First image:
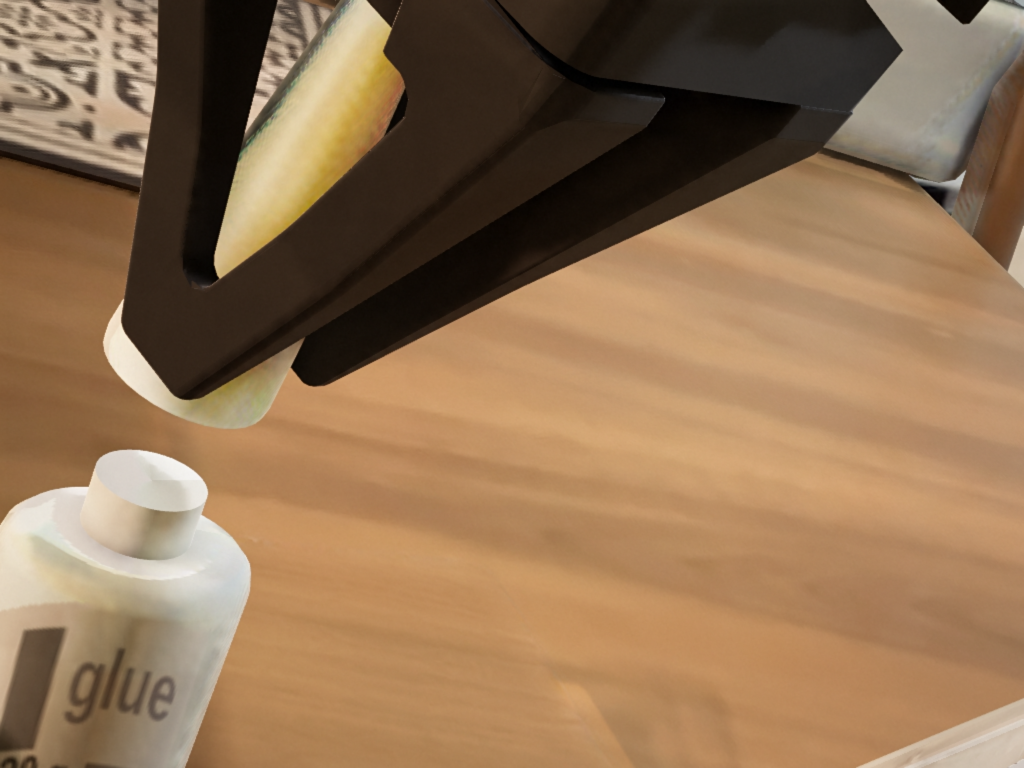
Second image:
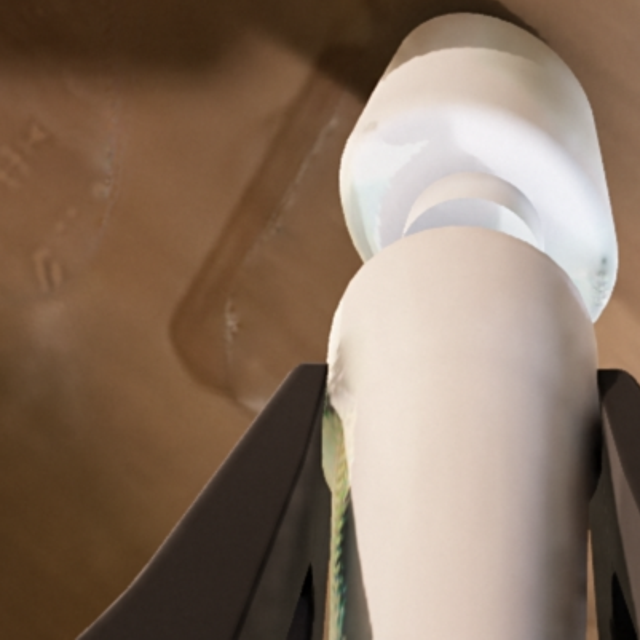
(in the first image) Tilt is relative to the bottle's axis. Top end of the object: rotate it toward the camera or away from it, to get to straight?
Away
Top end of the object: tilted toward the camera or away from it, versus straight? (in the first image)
Toward
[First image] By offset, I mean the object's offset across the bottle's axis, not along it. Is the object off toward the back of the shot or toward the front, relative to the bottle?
Toward the back
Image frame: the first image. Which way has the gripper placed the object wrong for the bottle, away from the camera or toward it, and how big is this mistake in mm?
Away from the camera, 0.7 mm.
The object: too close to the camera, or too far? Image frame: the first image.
Too far
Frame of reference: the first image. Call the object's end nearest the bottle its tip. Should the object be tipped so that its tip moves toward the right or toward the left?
Its tip should move toward the right.
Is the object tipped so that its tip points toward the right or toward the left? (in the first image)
Its tip points toward the left.
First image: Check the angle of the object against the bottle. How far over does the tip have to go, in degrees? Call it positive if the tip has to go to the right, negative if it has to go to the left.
+9°
